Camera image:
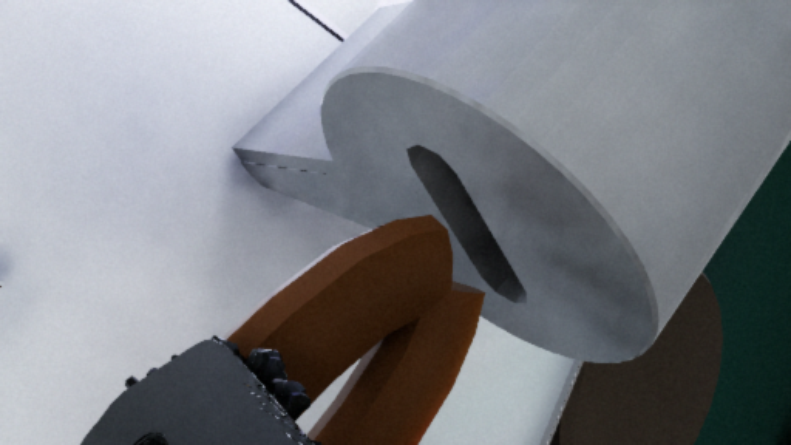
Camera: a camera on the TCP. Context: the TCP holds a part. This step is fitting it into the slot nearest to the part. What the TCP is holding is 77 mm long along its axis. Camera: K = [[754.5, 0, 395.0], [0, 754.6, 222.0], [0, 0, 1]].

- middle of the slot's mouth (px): [470, 230]
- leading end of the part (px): [454, 252]
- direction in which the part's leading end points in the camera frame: [0.64, -0.68, 0.36]
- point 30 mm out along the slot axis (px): [351, 370]
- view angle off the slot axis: 67°
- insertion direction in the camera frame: [0.63, -0.70, 0.34]
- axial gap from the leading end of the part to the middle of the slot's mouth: 8.4 mm
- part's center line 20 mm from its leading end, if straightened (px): [368, 354]
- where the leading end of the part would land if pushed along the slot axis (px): [486, 213]
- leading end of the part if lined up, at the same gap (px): [439, 266]
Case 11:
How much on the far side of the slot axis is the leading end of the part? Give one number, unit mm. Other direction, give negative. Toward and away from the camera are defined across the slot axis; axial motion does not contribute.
-9.1
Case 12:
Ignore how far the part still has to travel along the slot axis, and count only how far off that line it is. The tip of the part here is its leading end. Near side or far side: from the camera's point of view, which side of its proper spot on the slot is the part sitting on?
Near side
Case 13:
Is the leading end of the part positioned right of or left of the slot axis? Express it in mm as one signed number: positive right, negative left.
0.4
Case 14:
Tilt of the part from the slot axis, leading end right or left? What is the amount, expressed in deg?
1° right
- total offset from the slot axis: 9.1 mm
